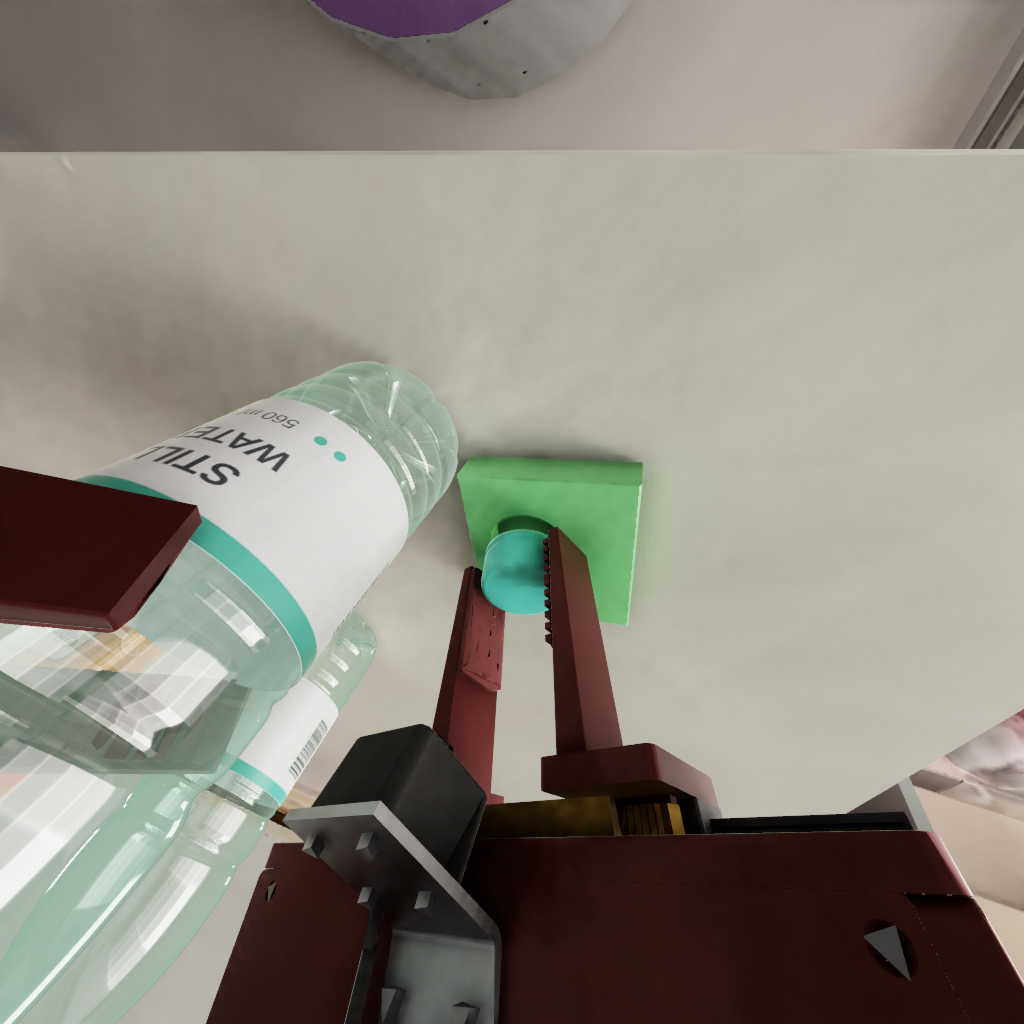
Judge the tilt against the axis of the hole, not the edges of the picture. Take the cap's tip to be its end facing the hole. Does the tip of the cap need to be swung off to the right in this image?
Yes.
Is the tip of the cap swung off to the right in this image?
No.
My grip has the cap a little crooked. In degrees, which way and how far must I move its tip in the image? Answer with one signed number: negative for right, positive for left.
-11°
